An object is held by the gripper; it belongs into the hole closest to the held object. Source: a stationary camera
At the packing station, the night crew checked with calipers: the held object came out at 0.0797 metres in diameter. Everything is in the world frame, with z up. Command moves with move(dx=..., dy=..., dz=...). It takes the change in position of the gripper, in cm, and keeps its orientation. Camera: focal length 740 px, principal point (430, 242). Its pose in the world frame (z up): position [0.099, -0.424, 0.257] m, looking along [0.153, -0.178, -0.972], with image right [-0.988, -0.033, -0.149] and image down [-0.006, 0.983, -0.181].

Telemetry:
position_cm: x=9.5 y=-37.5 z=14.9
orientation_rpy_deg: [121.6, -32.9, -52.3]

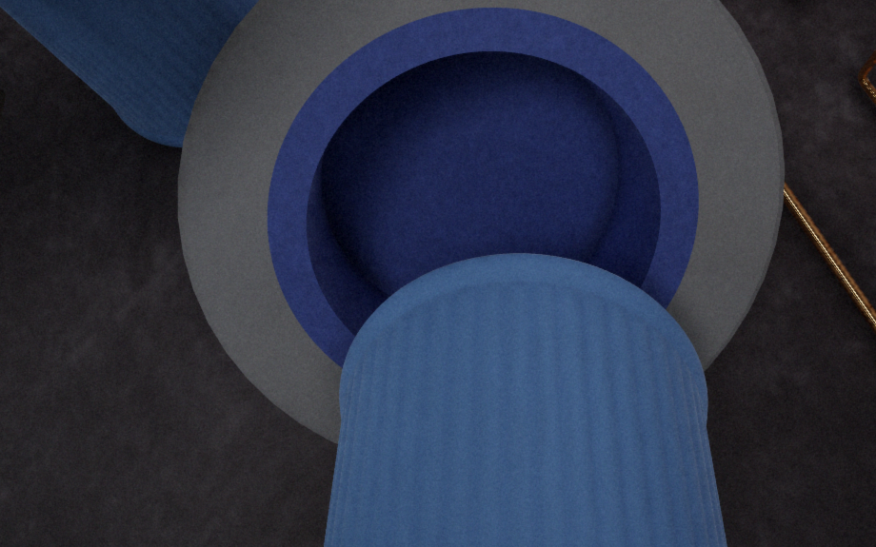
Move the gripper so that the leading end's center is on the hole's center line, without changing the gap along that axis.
move(dx=0.4, dy=-2.8, dz=1.9)
